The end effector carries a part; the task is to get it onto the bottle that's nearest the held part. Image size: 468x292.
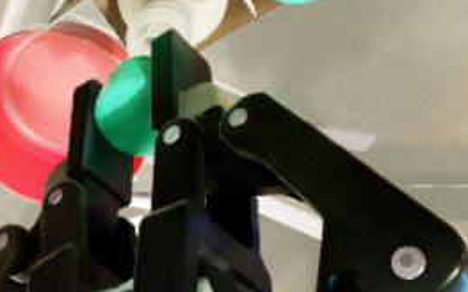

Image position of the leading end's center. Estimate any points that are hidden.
[148, 92]

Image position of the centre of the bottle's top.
[155, 59]

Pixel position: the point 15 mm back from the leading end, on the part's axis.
[138, 116]

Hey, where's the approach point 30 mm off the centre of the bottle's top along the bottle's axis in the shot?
[144, 100]

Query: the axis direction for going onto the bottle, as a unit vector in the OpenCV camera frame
[0.16, -0.42, 0.89]

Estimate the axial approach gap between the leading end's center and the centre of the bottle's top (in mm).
24.5 mm

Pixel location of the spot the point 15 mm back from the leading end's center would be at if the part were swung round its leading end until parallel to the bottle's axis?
[142, 116]

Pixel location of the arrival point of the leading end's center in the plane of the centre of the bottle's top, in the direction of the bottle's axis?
[156, 59]

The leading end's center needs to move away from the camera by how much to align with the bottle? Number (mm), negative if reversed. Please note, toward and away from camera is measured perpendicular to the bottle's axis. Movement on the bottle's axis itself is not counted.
0.2

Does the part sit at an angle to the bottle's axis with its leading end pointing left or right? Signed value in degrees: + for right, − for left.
4

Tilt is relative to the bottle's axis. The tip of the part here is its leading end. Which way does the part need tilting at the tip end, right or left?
Left

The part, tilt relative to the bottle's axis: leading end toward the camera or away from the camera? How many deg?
Toward, 1°
